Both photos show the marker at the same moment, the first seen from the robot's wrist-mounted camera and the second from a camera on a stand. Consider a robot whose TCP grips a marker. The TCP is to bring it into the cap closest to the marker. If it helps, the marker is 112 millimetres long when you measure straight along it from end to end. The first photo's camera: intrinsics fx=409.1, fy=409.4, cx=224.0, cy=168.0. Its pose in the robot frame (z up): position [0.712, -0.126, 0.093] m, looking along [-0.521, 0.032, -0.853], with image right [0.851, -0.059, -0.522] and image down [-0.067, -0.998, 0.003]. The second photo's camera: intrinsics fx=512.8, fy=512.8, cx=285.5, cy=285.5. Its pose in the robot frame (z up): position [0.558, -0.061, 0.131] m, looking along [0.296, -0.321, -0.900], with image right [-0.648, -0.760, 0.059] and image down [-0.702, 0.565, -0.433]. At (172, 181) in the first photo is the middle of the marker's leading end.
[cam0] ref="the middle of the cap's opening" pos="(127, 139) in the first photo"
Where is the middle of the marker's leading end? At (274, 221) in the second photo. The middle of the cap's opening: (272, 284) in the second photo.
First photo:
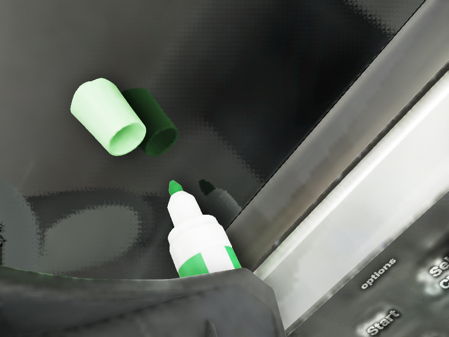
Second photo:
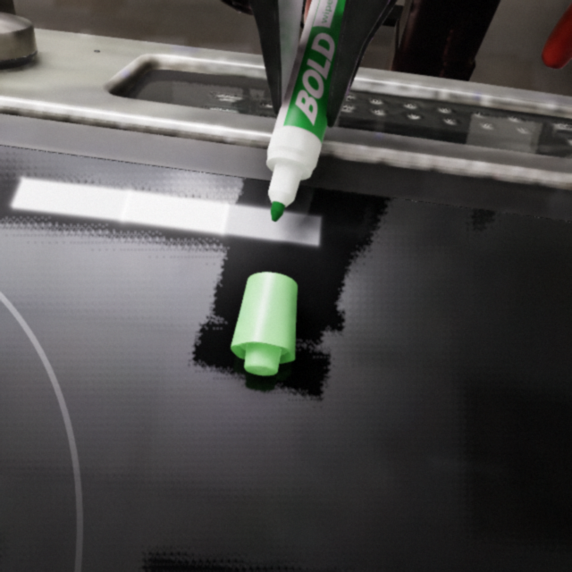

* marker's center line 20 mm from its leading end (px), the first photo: (193, 232)
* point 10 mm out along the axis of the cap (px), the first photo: (143, 158)
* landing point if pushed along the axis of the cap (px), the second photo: (265, 284)
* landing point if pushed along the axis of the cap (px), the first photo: (132, 134)

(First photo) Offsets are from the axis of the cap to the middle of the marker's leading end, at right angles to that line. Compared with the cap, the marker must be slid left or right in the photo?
Left

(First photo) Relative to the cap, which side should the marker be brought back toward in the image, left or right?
Left

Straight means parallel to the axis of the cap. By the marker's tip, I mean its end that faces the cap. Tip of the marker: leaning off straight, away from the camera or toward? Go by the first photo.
Away

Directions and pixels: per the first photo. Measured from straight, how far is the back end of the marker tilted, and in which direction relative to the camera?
8°, toward the camera

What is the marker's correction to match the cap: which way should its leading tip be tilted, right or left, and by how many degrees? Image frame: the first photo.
Left, 14 degrees

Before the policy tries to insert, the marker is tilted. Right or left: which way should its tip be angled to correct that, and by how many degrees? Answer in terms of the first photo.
Left, 14 degrees
